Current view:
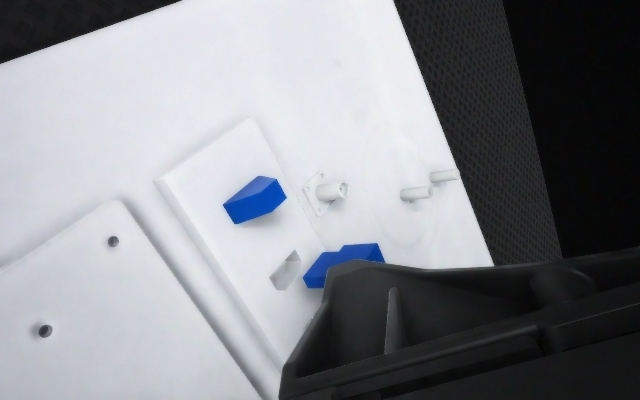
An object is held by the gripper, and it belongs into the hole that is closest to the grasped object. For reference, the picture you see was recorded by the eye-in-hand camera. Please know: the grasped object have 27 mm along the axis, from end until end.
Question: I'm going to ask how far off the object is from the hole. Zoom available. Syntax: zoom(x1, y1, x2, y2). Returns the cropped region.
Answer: zoom(250, 230, 350, 330)
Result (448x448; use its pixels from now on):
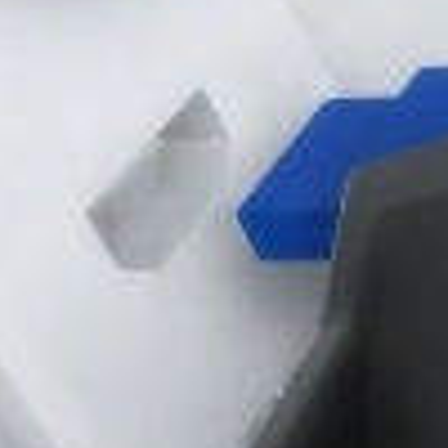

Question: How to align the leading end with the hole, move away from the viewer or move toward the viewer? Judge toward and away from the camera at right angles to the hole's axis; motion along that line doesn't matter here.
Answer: toward

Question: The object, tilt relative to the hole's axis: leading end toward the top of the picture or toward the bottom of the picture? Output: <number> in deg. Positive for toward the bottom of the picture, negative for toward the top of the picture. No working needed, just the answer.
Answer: +2

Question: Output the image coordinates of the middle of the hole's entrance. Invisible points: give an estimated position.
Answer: [171, 188]

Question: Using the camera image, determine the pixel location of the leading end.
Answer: [299, 190]

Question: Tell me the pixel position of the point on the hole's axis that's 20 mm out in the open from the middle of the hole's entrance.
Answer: [325, 192]

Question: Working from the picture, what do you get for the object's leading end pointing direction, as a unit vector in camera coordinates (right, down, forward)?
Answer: [-0.78, 0.11, 0.61]

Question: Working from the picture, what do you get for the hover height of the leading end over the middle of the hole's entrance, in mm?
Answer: 11.6 mm

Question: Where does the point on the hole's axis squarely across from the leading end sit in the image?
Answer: [258, 190]

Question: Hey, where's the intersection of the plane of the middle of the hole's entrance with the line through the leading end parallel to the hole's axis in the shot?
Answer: [212, 188]
